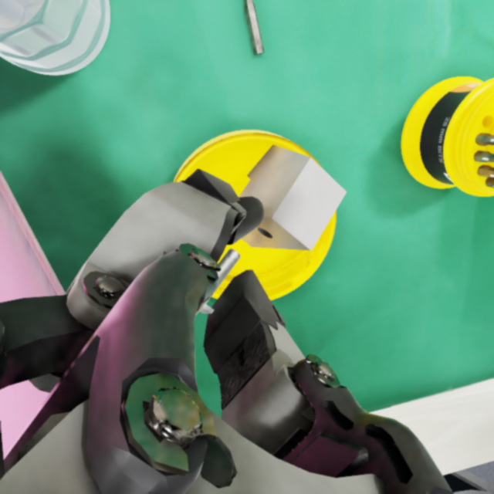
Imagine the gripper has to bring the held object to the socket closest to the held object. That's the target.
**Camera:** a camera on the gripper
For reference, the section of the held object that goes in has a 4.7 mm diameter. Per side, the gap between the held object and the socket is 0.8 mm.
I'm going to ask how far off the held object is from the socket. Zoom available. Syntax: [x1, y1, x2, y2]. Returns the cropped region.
[170, 190, 280, 300]
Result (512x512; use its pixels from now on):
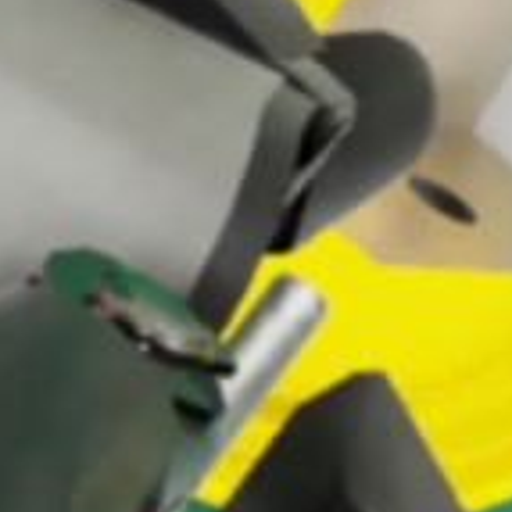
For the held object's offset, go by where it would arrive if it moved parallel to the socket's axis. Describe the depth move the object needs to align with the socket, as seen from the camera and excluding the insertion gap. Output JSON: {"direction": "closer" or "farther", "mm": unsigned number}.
{"direction": "farther", "mm": 1.9}
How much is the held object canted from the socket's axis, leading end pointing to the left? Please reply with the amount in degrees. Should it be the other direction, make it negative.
-4
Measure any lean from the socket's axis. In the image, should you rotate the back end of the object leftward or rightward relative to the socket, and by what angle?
Rightward, 4°
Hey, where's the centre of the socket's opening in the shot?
(441, 200)
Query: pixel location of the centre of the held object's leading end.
(305, 288)
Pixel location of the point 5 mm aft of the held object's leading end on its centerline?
(265, 342)
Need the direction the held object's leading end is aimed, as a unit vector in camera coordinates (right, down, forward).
[0.58, -0.79, 0.19]
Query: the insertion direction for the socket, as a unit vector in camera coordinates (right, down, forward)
[0.53, -0.82, 0.21]
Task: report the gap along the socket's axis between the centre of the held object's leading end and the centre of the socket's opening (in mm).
11.7 mm
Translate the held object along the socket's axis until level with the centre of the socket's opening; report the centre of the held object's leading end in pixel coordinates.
(390, 159)
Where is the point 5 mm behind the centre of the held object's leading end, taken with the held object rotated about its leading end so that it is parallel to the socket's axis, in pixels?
(268, 344)
